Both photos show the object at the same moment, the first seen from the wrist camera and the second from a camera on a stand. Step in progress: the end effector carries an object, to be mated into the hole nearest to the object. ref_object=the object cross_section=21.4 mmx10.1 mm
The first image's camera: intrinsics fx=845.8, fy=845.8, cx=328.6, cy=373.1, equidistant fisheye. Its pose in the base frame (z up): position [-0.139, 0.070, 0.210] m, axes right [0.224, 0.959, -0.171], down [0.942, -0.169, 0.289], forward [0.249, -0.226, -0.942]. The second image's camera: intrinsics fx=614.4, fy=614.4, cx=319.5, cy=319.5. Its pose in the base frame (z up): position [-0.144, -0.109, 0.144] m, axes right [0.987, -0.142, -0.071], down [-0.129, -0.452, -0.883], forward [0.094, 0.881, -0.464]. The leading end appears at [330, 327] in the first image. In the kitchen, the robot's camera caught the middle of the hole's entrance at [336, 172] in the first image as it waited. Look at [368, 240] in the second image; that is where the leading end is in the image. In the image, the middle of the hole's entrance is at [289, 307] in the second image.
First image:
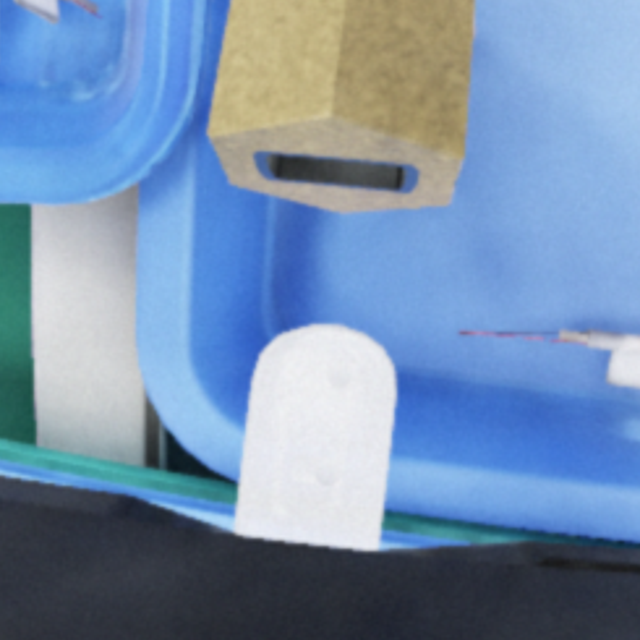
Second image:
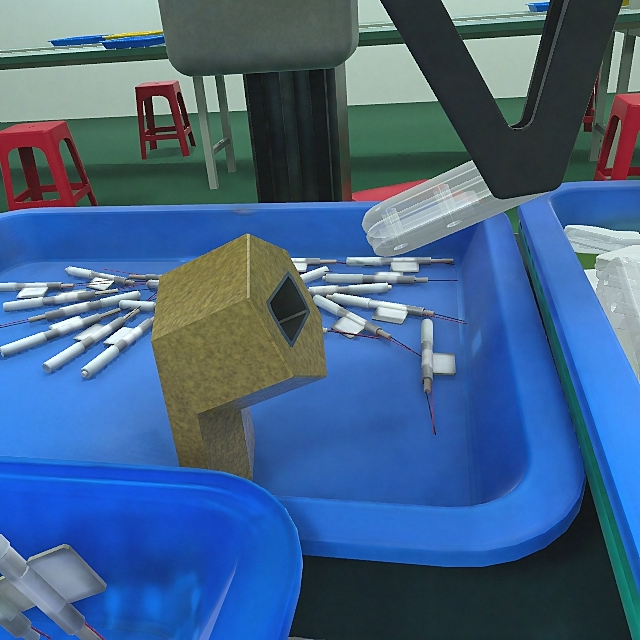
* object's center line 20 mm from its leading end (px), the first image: [315, 457]
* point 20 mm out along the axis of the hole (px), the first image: [322, 286]
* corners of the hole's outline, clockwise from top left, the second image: [289, 274], [308, 310], [290, 343], [268, 304]
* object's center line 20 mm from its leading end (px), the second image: [439, 208]
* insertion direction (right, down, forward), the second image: [-0.87, 0.36, 0.33]
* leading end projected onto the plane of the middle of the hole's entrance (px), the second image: [278, 280]
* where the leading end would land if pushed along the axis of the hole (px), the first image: [350, 157]
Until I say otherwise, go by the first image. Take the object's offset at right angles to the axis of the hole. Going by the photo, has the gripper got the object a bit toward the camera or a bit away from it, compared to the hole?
A bit toward the camera, 7.9 mm.
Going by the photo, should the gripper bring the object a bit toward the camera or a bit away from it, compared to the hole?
A bit away from the camera, 7.9 mm.
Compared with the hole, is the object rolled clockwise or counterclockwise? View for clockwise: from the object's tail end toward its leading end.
clockwise
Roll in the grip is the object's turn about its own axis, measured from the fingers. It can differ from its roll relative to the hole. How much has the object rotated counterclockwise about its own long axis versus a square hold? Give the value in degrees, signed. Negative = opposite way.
-23
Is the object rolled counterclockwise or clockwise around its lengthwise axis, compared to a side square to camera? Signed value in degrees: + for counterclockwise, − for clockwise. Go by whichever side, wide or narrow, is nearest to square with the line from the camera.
-24
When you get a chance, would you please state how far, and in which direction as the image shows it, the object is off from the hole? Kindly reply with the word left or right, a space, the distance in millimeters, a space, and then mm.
right 2.0 mm
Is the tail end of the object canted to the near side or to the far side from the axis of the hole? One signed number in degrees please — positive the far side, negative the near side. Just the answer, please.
0
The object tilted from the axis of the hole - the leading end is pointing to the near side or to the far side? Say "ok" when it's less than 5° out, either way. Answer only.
ok
